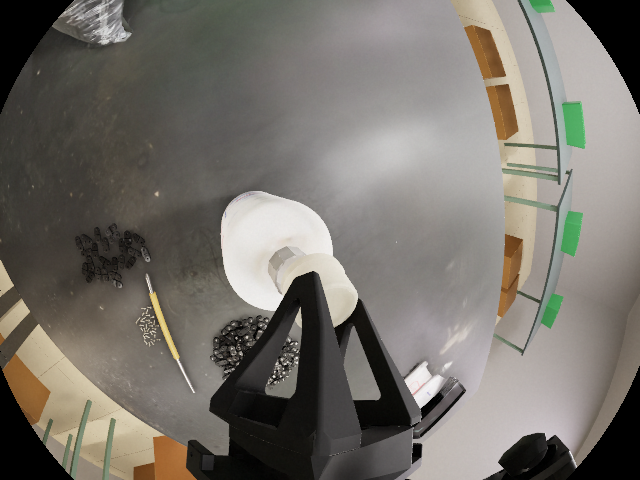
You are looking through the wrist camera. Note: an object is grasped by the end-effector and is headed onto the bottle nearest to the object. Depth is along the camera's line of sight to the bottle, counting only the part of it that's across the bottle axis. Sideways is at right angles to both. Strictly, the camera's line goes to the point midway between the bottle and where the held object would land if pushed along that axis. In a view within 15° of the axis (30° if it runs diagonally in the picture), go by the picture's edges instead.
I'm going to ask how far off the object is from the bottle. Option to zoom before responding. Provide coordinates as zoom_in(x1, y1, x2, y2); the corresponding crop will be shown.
zoom_in(240, 230, 360, 350)
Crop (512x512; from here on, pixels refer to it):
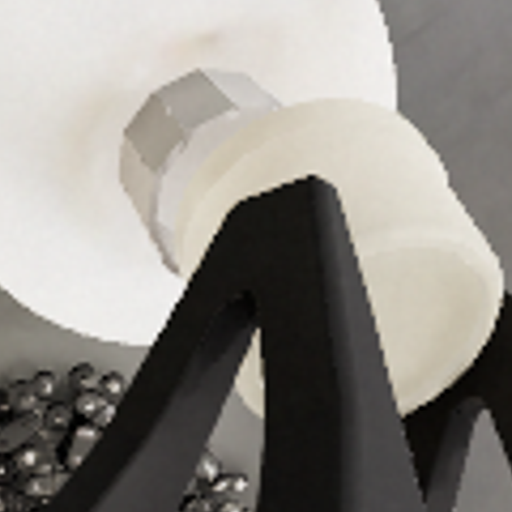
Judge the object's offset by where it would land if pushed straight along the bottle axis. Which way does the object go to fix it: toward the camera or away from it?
Away from the camera, 2 mm.
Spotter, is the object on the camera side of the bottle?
Yes
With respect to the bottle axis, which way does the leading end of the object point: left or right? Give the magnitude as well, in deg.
Right, 11 degrees
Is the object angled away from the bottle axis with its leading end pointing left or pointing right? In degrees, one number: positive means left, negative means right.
-11
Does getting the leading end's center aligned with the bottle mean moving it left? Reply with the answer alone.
Yes
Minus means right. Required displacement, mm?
5 mm
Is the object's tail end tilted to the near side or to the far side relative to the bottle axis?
Far side
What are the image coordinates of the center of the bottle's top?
[247, 204]
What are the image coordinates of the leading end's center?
[307, 216]
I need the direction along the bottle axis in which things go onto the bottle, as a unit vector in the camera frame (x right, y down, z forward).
[-0.41, -0.25, 0.88]
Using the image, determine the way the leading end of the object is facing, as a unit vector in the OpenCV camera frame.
[-0.35, -0.49, 0.80]
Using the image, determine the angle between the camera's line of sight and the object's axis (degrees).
44 degrees
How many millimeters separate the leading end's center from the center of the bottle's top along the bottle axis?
17 mm
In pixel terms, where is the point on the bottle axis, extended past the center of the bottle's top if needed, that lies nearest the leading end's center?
[286, 249]
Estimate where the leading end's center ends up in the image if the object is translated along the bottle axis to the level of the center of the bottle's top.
[266, 173]
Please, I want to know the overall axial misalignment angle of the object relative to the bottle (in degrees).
15 degrees
